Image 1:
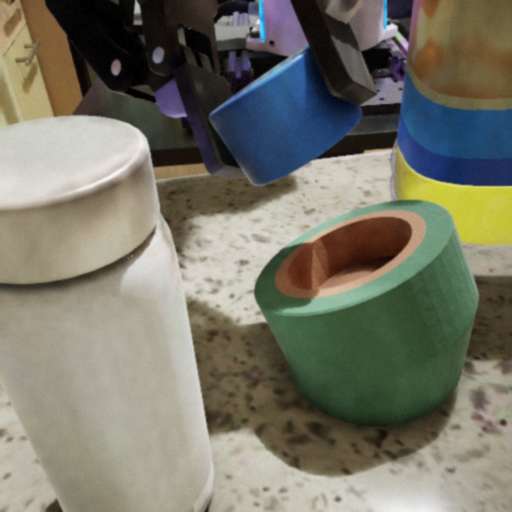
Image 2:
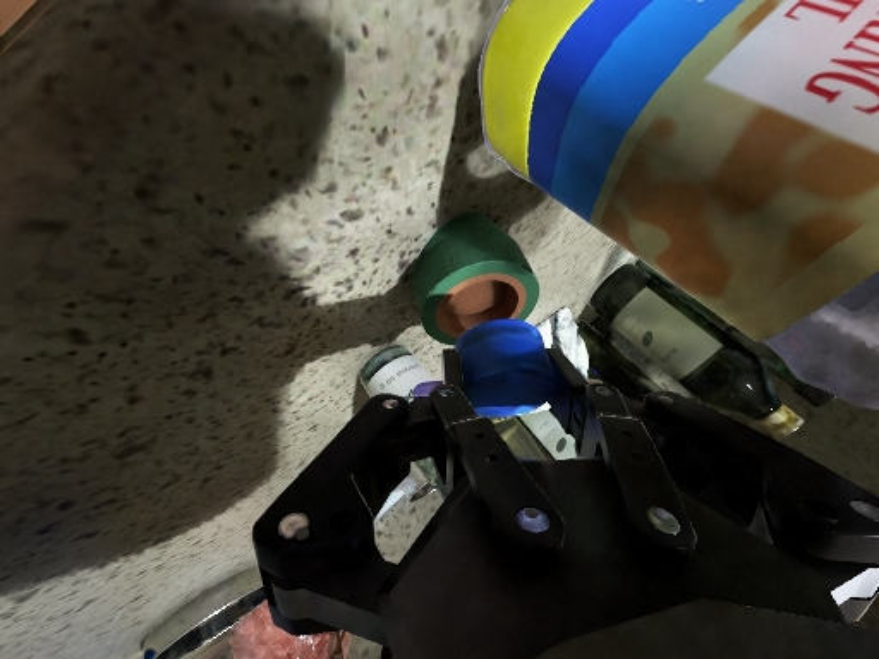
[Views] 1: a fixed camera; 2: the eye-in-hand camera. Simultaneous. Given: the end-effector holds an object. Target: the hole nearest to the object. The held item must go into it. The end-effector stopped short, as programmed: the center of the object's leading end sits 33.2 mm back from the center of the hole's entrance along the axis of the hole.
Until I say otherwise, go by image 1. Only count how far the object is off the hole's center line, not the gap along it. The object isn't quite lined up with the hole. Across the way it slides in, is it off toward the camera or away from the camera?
away
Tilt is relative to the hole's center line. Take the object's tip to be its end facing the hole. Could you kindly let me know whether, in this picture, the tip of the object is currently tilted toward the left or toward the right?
The tip is tilted toward the right.
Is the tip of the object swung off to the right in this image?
Yes.
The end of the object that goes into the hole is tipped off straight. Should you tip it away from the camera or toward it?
away
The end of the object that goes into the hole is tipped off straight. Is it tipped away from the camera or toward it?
toward
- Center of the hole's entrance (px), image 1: (347, 250)
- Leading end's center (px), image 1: (307, 150)
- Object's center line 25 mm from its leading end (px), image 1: (264, 82)
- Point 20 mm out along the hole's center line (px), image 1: (323, 197)
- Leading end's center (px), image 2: (497, 346)
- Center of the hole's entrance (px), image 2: (480, 309)
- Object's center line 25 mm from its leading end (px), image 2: (506, 393)
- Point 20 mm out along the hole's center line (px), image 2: (491, 337)
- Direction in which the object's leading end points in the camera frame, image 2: [-0.06, -0.78, 0.62]
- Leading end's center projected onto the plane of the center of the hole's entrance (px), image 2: (478, 296)
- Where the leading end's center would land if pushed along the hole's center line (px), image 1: (345, 237)
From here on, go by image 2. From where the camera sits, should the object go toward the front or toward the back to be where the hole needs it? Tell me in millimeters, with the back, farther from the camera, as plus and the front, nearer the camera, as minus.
+11 mm
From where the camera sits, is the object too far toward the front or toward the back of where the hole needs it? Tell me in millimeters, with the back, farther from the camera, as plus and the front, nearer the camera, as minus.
-11 mm
